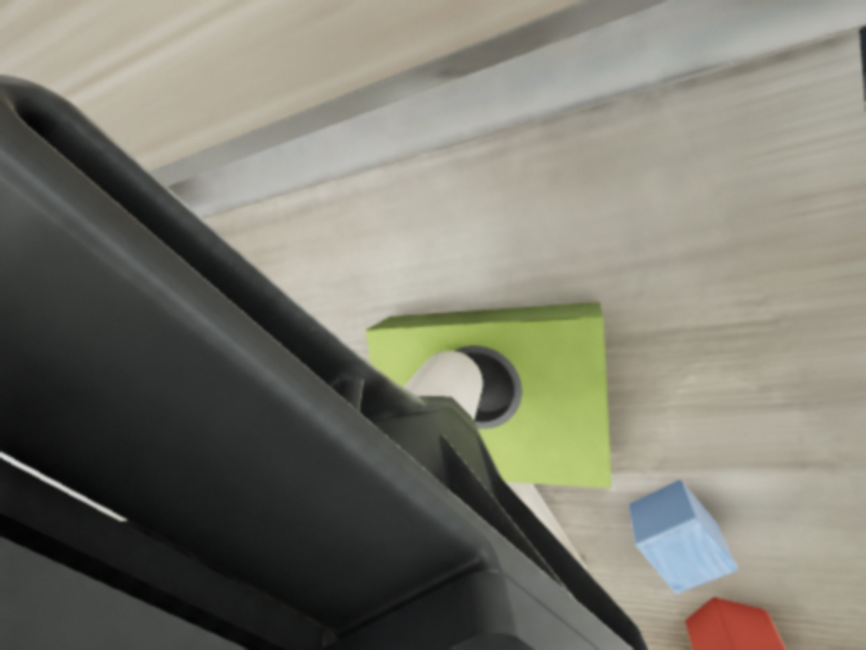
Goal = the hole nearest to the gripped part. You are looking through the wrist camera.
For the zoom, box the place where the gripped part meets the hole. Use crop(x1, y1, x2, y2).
crop(340, 270, 570, 500)
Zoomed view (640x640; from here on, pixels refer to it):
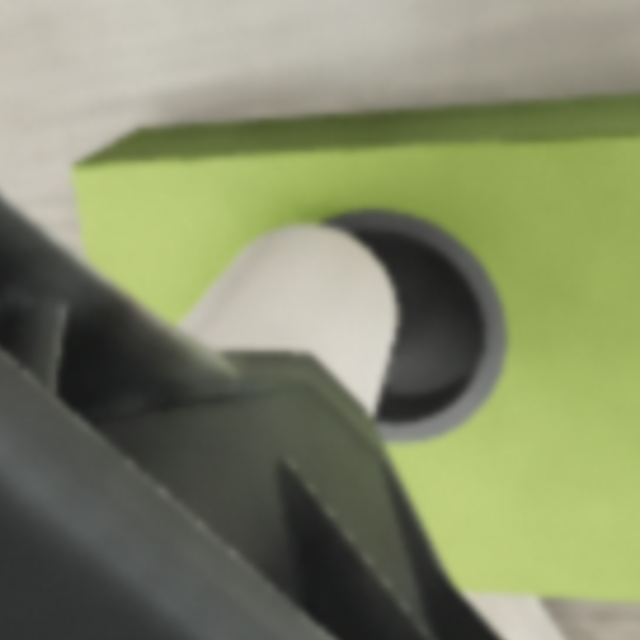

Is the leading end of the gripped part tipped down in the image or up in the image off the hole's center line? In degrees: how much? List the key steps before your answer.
Leading end at (307, 311)
10 mm back along its center line: (297, 329)
If it were straight, that would be at (290, 334)
The difference has a component of 5.0 px up in the image
At about 6.04 px/mm, that's 5.0 / 6.04 = 0.8 mm
Its rear end leans asin(0.8 / 10) = 5° that way, so its leading end points down in the image
=> down, 5°

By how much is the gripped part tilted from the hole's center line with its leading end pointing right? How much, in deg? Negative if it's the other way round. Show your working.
Leading end at (307, 311)
10 mm back along its center line: (297, 329)
If it were straight, that would be at (290, 334)
The difference has a component of 7.1 px right
At about 6.23 px/mm, that's 7.1 / 6.23 = 1.1 mm
Its rear end leans asin(1.1 / 10) = 6° that way, so its leading end points left
=> -6

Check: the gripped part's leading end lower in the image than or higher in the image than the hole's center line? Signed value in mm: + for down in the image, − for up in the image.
-3.0
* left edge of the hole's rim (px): (282, 316)
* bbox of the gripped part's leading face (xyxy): [220, 223, 396, 396]
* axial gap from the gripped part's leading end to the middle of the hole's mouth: 3.5 mm
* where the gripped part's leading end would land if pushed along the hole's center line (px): (312, 303)
